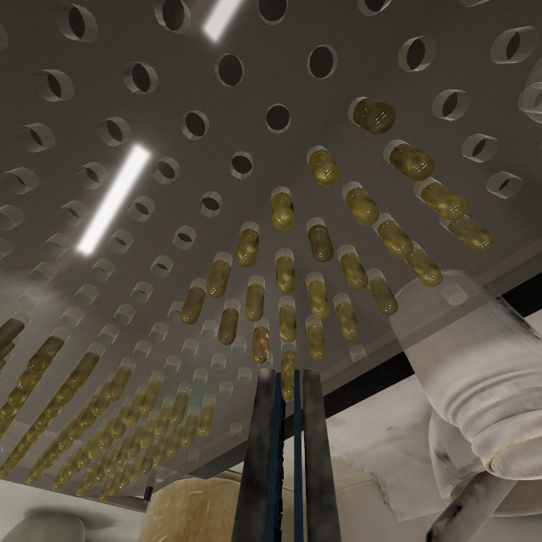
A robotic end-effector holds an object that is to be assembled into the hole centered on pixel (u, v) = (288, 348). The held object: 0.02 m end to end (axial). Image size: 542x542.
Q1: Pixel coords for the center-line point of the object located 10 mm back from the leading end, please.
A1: (289, 374)
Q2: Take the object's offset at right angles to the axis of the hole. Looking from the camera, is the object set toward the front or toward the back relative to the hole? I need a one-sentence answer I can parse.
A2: It is set toward the front.
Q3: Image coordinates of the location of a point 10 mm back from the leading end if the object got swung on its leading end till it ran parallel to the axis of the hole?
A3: (290, 373)
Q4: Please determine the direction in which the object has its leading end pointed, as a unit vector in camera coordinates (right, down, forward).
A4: [0.06, -0.59, 0.80]
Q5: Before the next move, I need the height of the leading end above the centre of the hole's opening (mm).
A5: 6
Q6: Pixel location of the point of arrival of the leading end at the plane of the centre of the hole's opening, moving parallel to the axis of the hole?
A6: (288, 339)
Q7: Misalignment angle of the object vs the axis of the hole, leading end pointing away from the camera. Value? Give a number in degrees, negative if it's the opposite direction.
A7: -1
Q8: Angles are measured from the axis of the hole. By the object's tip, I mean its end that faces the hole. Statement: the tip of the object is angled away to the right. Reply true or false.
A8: true
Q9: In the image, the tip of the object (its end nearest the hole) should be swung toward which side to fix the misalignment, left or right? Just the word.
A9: left
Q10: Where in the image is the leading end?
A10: (289, 351)
